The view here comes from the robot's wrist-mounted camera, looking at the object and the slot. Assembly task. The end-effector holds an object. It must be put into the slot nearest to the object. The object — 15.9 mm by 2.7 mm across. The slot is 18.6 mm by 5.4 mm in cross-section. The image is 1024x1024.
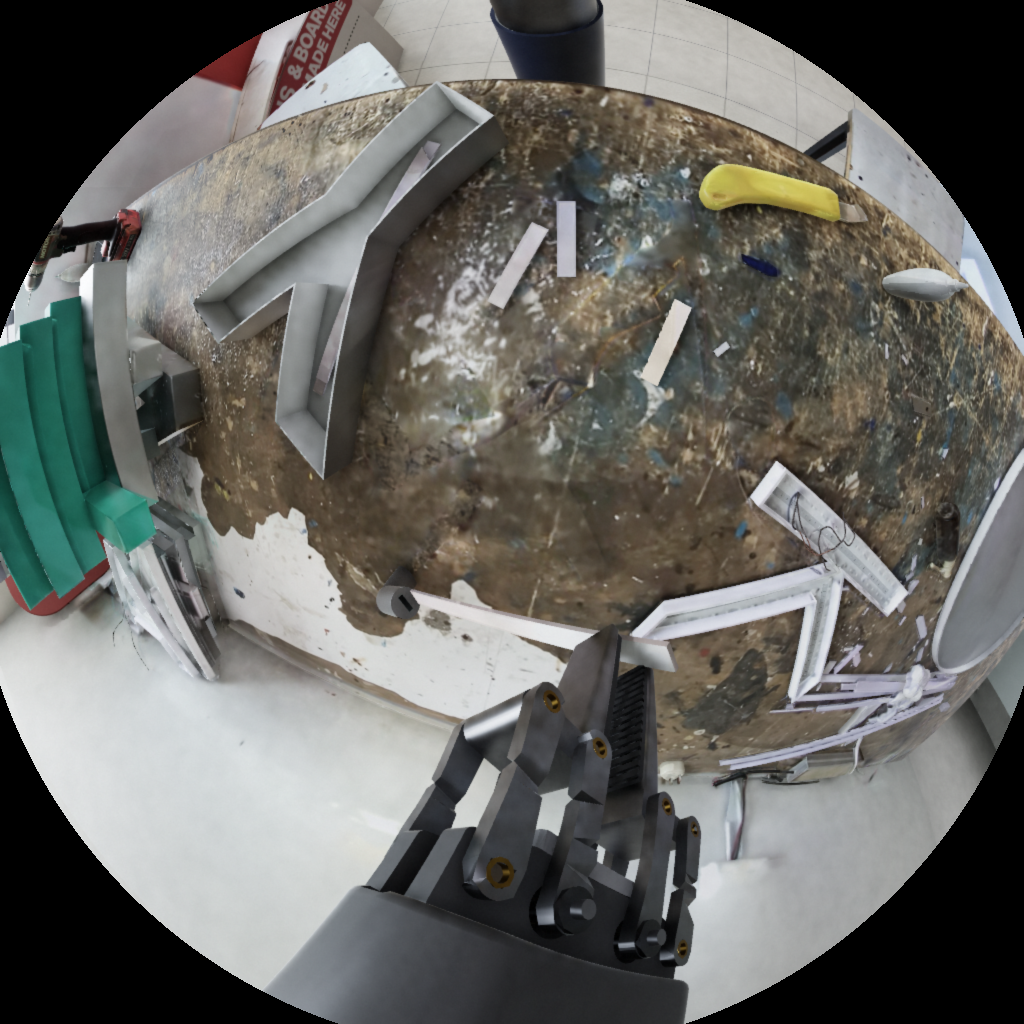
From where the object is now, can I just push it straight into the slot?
Not yet. Swing the object's back end 4° toward the top of the picture, pivoting on its leading end. Turn it 4° anticlockwise, as seen from its back end. Move the object 8.1 mm toward the bottom of the picture and 2.0 mm nearer to the camera. Then slide it straight in.

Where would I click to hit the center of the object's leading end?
(415, 596)

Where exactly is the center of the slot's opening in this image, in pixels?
(405, 603)

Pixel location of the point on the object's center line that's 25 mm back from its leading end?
(425, 599)

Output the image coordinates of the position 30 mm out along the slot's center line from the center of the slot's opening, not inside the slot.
(417, 605)

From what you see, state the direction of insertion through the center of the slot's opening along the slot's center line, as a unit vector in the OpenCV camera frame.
[-0.61, 0.14, 0.78]

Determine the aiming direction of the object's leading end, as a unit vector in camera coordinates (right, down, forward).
[-0.58, 0.09, 0.81]

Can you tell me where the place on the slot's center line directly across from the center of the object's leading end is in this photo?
(412, 604)

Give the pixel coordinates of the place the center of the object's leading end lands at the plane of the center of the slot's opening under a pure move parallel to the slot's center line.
(408, 595)

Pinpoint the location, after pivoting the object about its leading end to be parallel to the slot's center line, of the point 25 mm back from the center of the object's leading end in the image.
(425, 597)
